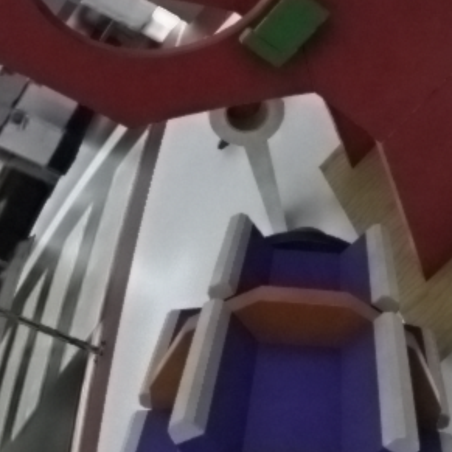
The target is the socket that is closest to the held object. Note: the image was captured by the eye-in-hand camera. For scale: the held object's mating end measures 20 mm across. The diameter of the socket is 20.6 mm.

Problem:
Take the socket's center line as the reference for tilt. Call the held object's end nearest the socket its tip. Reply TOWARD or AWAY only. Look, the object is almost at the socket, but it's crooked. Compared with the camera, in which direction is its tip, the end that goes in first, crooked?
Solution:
AWAY

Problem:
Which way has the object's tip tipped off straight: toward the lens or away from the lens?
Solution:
Away from the lens, by 7.3°.

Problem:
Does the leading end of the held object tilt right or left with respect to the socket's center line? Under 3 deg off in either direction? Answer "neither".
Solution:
Right

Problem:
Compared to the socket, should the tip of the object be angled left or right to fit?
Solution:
Left.

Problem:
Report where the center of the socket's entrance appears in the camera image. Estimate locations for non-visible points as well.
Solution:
(246, 112)

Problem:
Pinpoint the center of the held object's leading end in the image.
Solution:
(306, 250)

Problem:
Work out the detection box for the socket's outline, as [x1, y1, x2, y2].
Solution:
[226, 94, 267, 130]

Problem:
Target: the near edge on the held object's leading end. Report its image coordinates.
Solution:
(297, 226)

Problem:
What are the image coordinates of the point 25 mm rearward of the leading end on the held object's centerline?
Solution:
(303, 286)

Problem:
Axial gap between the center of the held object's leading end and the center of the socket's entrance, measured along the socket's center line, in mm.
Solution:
Hard to tell from this far: about 143 to 182 mm. A closer look would help.

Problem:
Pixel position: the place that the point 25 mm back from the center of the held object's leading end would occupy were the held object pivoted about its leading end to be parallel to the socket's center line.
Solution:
(323, 289)

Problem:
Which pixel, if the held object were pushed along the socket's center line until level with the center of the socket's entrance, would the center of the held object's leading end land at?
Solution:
(246, 111)
